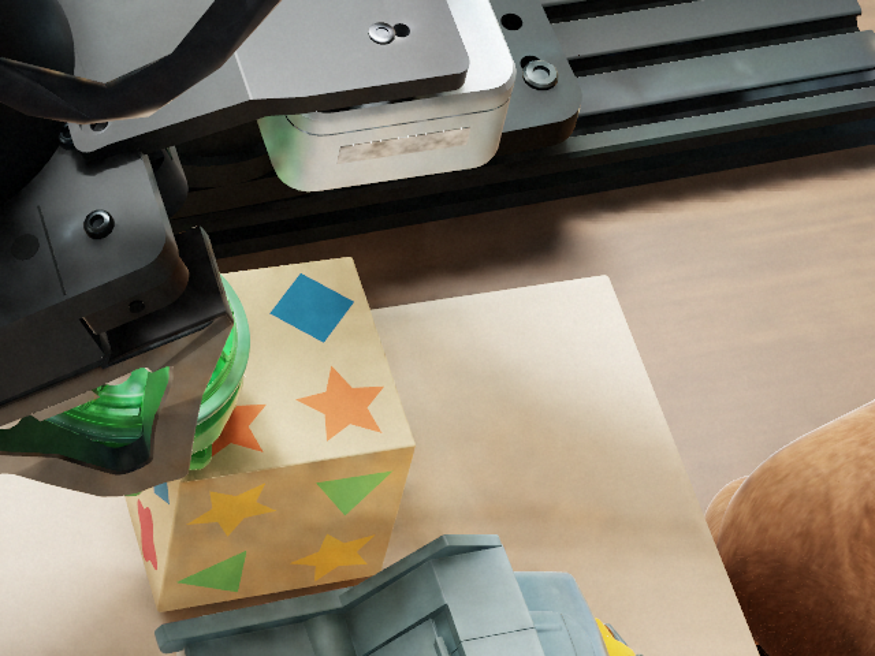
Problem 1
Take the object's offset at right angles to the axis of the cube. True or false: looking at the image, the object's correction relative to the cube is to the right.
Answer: True
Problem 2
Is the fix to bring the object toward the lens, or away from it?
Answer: Away from the lens, 14.9 mm.
